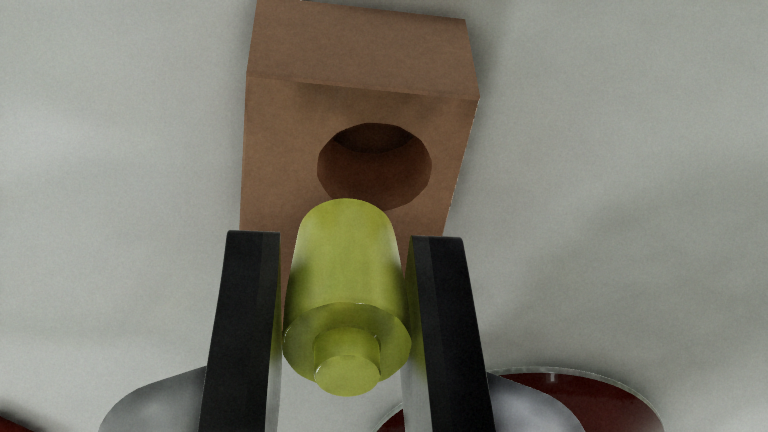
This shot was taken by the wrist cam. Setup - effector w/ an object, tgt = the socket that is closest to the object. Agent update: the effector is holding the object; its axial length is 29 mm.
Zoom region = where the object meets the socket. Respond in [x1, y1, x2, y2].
[140, 30, 520, 410]
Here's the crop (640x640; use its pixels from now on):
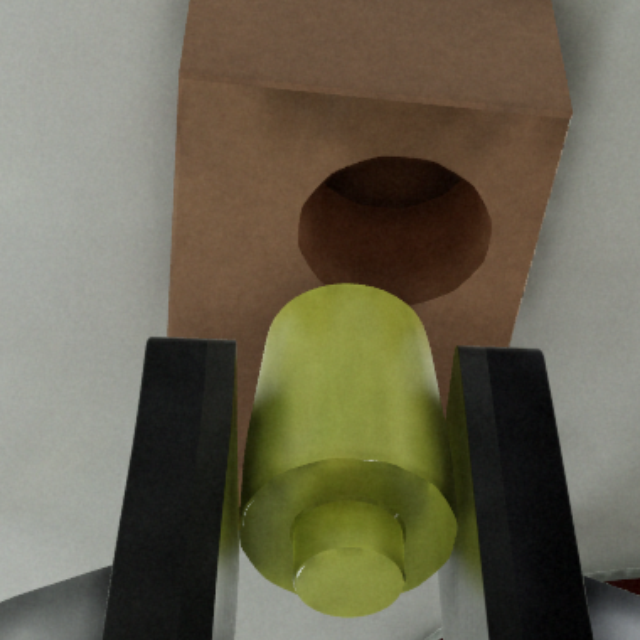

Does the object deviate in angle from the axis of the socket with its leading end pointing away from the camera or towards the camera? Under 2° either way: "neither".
away

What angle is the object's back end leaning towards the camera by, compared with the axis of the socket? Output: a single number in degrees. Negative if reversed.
3.5
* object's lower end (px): [346, 344]
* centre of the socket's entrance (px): [394, 234]
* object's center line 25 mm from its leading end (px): [348, 546]
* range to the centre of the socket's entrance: 14.9 cm
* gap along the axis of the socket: 16 mm
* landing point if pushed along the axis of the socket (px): [346, 232]
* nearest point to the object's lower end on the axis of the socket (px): [398, 346]
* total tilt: 3.5°
